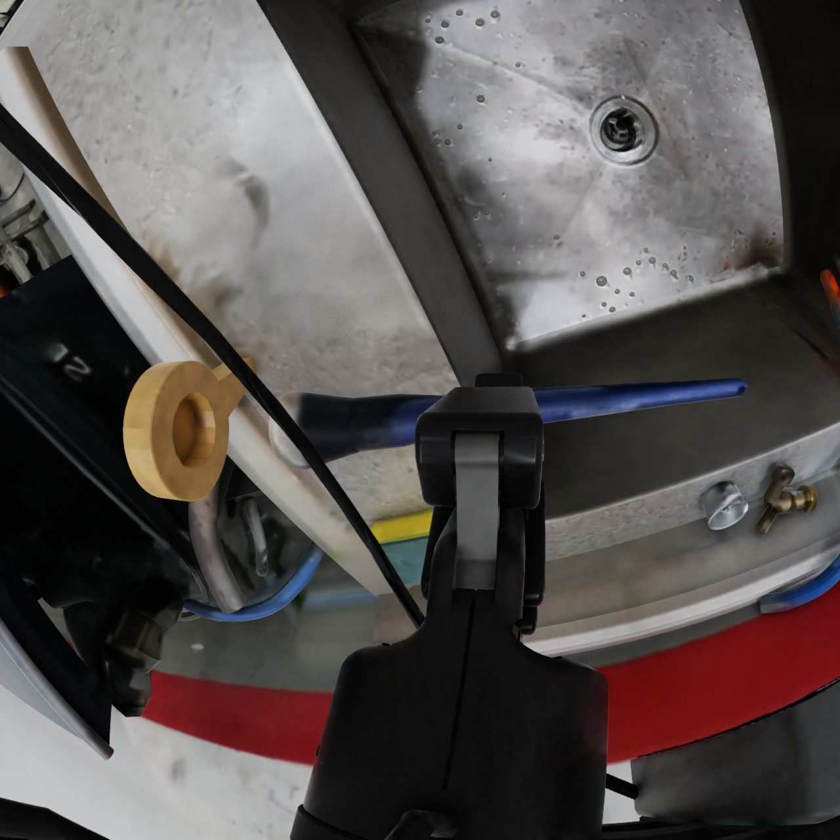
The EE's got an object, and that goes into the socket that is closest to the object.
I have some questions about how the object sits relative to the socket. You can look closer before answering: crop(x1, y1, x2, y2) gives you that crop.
crop(140, 260, 480, 600)
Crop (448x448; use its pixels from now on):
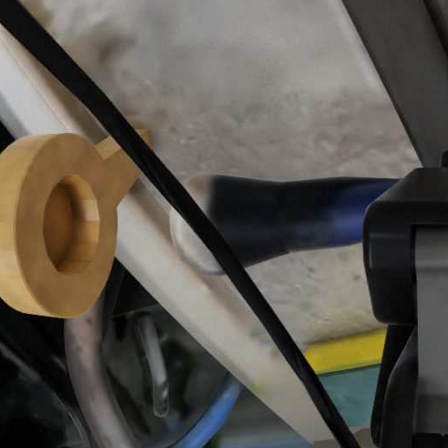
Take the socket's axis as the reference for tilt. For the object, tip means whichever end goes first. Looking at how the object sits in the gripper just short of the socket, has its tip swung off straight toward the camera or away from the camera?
Its tip has swung 4° away from the camera.
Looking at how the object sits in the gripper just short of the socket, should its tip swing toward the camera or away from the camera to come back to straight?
Its tip should swing 4° toward the camera.
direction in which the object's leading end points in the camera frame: [-0.99, 0.10, 0.14]
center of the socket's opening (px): (73, 225)
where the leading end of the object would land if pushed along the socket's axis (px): (89, 224)
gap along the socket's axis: 46 mm
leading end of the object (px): (187, 227)
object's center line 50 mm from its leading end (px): (311, 215)
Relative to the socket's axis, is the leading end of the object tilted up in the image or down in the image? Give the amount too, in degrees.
down, 6°
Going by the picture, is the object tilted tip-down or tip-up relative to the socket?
tip-down
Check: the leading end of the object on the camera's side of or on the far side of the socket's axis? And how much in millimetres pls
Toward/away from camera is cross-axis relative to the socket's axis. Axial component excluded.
far side, 12 mm
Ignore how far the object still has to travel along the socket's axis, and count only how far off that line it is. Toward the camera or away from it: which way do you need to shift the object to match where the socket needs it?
Toward
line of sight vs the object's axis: 63°
